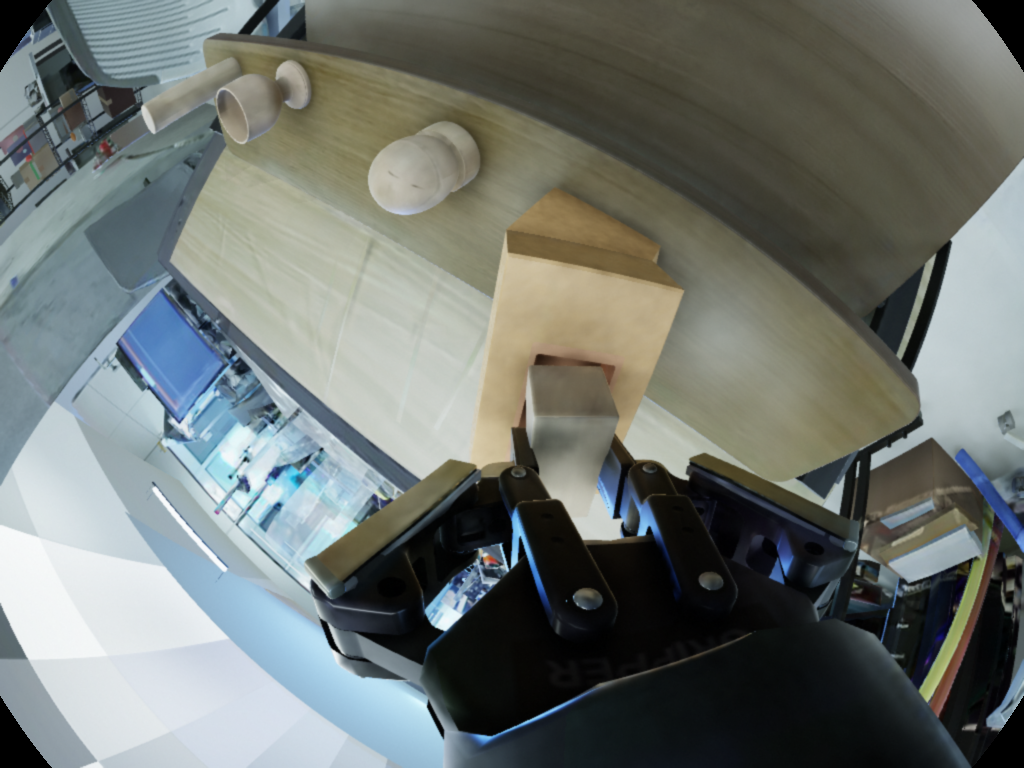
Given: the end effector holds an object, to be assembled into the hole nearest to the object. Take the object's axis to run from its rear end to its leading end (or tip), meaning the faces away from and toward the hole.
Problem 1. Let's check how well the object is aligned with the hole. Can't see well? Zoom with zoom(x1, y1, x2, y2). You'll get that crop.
zoom(380, 260, 660, 540)
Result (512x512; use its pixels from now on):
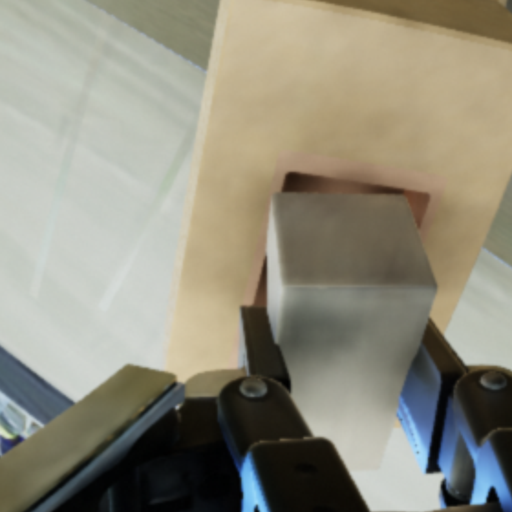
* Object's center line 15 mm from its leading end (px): [330, 344]

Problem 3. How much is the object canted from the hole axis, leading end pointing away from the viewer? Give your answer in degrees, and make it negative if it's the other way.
-5

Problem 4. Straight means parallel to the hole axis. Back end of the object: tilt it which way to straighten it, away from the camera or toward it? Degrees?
Toward the camera, 5°
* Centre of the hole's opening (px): [325, 297]
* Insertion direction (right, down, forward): [-0.03, -0.55, 0.83]
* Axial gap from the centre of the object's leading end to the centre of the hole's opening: 6.2 mm

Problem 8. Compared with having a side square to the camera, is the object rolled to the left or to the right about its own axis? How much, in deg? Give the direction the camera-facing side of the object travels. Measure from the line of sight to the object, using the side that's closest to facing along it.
15 degrees right
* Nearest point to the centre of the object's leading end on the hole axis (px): [328, 313]
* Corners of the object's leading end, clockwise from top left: [270, 190], [406, 193], [361, 380], [251, 382]
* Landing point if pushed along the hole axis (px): [319, 281]

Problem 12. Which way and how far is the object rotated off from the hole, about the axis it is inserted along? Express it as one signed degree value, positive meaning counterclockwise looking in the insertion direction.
+8°

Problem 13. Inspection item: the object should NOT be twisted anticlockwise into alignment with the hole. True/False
True

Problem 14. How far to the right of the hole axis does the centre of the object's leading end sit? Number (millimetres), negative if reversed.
-0.8
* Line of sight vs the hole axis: 40 degrees

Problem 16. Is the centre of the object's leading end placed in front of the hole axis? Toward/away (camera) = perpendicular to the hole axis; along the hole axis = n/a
Yes

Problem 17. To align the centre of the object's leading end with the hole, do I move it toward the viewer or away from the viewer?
Away
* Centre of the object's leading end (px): [322, 297]
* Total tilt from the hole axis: 5 degrees
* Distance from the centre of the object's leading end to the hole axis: 5.2 mm
